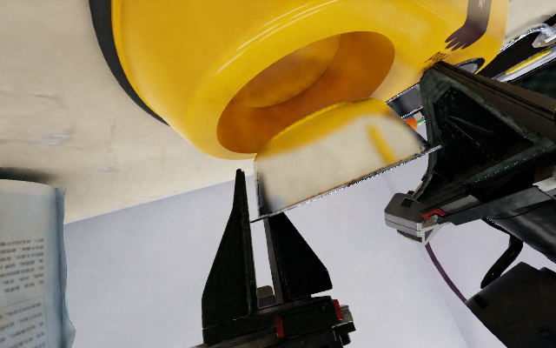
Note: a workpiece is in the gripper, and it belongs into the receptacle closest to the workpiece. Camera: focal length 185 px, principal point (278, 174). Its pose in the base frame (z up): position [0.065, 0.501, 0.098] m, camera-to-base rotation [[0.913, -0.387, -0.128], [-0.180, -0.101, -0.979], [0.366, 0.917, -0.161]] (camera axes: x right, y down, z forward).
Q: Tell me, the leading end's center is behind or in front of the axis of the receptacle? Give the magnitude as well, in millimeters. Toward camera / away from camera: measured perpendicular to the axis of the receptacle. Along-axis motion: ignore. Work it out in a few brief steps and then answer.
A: Leading end at (312, 137), receptacle at (302, 115)
Gap along the axis ≈ 15.7 mm
Pushed straight in, it lands at (304, 119)
Its miss has a component of 5.4 px away from the viewer
Scale that way ≈ 0.49 px/mm
Offset = 5.4 / 0.49 = 11.0 mm
=> behind, 11.0 mm

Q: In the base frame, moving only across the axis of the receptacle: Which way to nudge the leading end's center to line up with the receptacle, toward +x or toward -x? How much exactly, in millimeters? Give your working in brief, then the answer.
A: Move to the right ≈ -0.2 mm, along [0.99, 0.12, 0.00]
Move away from the viewer ≈ -10.9 mm, along [0.12, -0.99, 0.00]
x: -0.2 × 0.99 + -10.9 × 0.12 = -1.5 mm
=> -x, 1.5 mm

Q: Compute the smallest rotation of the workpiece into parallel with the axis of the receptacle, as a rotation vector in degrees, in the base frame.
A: [0, -1, 0]

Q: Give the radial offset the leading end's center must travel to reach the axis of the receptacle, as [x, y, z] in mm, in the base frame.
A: [-1.5, 10.8, 0.0]

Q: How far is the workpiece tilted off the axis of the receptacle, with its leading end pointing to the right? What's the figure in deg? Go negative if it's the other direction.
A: 0

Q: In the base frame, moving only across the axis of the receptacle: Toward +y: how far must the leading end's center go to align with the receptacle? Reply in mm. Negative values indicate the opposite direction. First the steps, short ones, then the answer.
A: Move to the right ≈ -0.2 mm, along [0.99, 0.12, 0.00]
Move away from the viewer ≈ -10.9 mm, along [0.12, -0.99, 0.00]
y: -0.2 × 0.12 + -10.9 × -0.99 = 10.8 mm
=> 10.8

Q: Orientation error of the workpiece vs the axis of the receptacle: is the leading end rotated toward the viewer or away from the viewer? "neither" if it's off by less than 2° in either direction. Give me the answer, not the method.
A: neither
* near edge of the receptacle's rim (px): (277, 59)
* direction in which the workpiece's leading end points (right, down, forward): [-0.37, -0.91, 0.16]
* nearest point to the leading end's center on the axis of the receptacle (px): (310, 133)
